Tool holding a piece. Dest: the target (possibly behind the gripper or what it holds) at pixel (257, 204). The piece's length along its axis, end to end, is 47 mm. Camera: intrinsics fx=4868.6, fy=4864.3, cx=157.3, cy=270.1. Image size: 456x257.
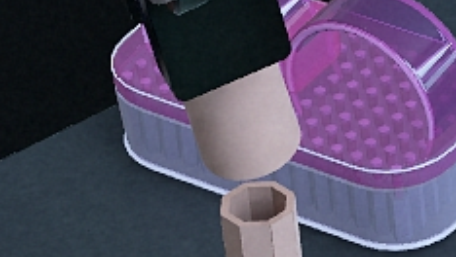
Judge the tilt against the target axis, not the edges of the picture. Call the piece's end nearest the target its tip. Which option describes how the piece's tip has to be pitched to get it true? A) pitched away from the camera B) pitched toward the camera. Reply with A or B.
B

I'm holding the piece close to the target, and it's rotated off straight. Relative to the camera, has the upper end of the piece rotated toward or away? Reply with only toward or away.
toward

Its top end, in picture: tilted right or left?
left

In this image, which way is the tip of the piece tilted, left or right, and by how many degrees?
Right, 8.4 degrees
